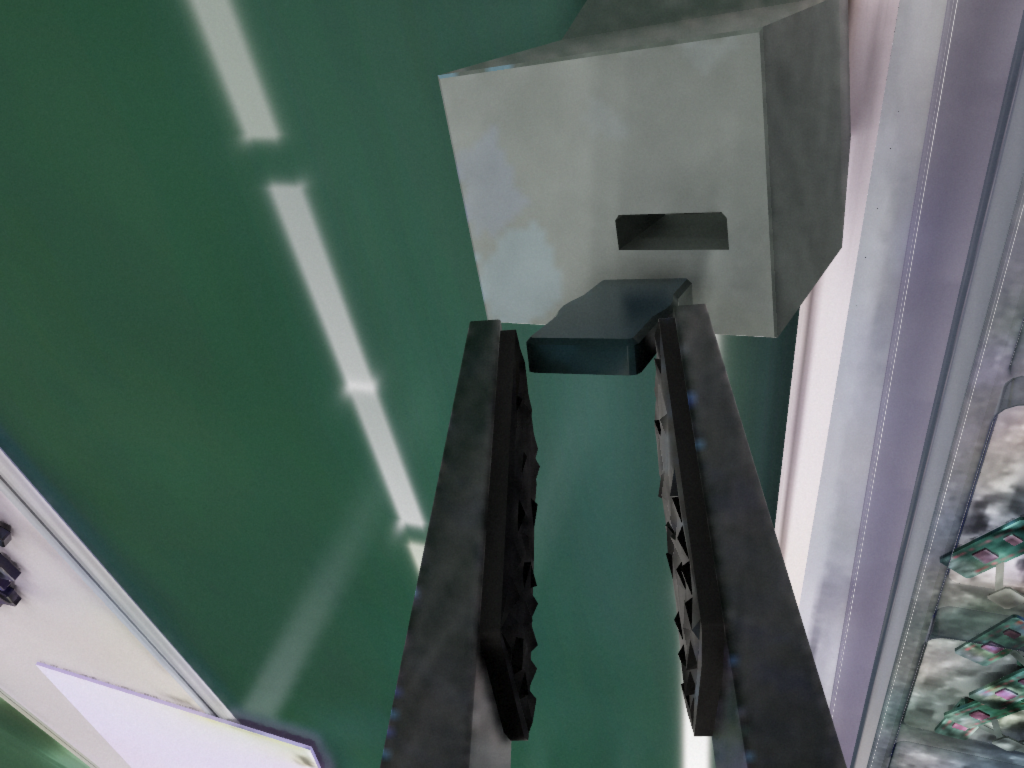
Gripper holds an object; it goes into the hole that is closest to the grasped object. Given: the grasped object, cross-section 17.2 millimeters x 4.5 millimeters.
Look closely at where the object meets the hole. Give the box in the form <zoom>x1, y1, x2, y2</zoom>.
<zoom>500, 150, 830, 480</zoom>
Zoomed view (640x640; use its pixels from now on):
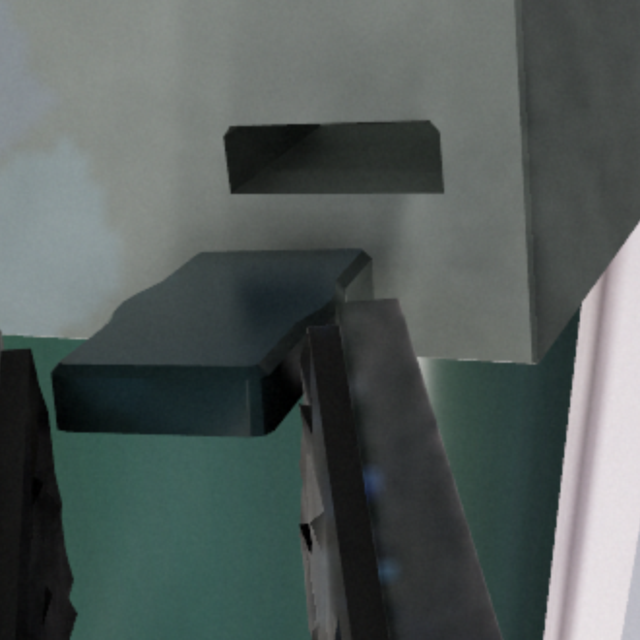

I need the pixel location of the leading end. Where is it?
[284, 275]

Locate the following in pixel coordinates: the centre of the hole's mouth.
[329, 158]

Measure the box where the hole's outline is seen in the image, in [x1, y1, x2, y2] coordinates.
[221, 120, 444, 194]

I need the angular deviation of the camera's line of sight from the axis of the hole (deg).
28

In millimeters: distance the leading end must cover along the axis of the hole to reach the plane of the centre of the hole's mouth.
4 mm

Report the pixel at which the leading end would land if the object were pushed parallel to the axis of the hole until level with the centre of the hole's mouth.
[302, 259]

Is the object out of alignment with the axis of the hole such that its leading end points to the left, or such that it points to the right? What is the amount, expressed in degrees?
8° left

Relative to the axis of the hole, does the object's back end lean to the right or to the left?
Right

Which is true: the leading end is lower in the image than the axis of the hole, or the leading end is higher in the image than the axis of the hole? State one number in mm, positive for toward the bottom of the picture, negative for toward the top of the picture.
9

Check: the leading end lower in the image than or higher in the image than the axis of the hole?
Lower

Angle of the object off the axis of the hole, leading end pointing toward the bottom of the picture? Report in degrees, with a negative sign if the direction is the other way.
8

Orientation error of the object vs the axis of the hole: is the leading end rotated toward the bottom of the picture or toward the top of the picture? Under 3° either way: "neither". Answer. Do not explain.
Down
